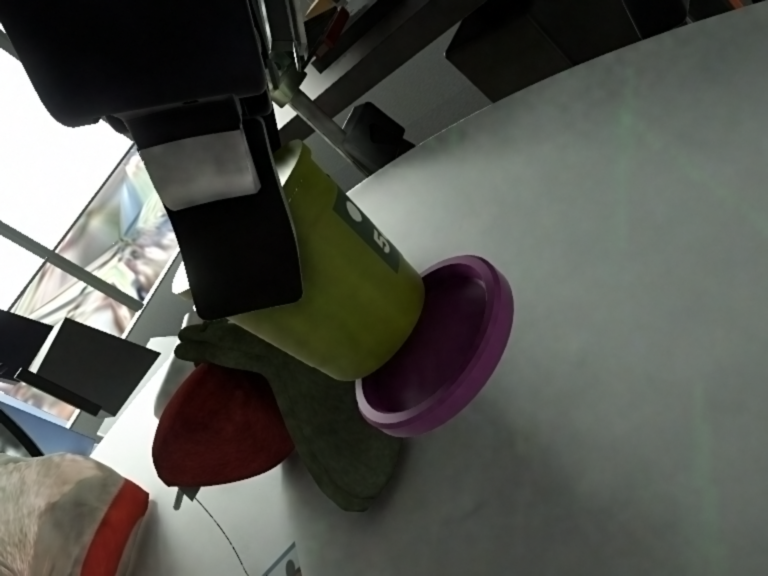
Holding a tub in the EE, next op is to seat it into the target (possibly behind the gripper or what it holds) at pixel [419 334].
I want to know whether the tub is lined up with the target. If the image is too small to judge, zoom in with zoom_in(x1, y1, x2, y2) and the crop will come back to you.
zoom_in(300, 200, 590, 490)
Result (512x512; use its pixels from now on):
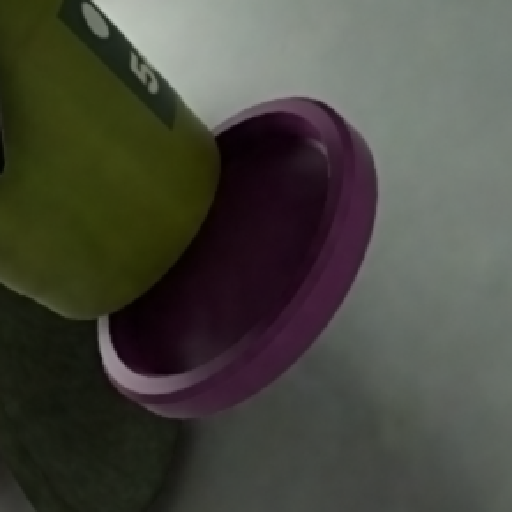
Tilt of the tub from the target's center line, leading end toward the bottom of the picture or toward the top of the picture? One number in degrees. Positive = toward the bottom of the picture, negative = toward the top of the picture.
3
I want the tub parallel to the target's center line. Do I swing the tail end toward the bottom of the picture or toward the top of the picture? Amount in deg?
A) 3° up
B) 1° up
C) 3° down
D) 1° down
C
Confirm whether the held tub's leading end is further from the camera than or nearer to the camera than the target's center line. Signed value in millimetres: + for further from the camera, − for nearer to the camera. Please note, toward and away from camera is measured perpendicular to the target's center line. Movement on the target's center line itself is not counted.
17.9
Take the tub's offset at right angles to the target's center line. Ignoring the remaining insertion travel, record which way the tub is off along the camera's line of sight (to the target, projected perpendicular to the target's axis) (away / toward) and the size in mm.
Away, 17.9 mm
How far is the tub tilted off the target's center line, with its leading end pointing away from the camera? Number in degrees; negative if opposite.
0
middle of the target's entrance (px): (210, 237)
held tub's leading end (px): (135, 221)
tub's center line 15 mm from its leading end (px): (66, 165)
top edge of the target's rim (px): (296, 116)
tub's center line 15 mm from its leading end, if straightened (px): (62, 170)
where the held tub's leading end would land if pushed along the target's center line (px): (145, 228)
